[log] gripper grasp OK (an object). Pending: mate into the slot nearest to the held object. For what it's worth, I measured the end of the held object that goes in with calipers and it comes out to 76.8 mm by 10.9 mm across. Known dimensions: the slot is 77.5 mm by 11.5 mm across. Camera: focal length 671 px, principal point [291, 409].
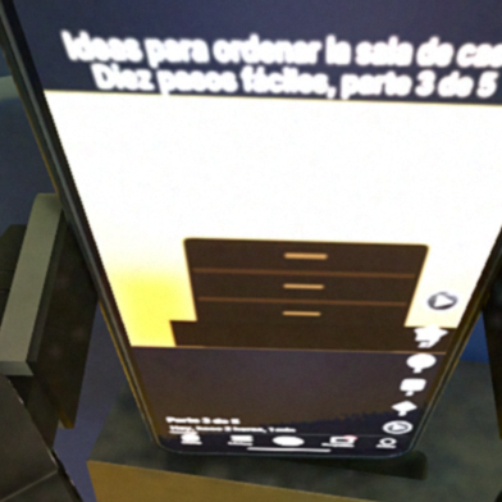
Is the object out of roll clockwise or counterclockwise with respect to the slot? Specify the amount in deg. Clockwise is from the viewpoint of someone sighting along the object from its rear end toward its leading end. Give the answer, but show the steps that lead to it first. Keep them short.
Across its leading end, its midline runs from [173, 441] to [393, 446]
Matched to the slot, that would run from [175, 426] to [393, 460]
So it's rolled about 8° counterclockwise
Answer: counterclockwise, 8 degrees

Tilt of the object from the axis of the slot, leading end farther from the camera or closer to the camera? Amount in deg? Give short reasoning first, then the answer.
Leading end at [283, 443]
50 mm back along its center line: [288, 356]
If it were straight, that would be at [291, 311]
The difference has a component of 38.7 px closer to the camera
At about 2.63 px/mm, that's 38.7 / 2.63 = 14.7 mm
Its rear end leans asin(14.7 / 50) = 17° that way, so its leading end points farther from the camera
Answer: farther, 17 degrees
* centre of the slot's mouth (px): [300, 448]
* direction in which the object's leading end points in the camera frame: [-0.03, 0.45, 0.89]
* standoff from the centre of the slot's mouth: 2.0 mm
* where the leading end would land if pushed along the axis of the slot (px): [283, 448]
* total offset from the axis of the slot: 5.2 mm
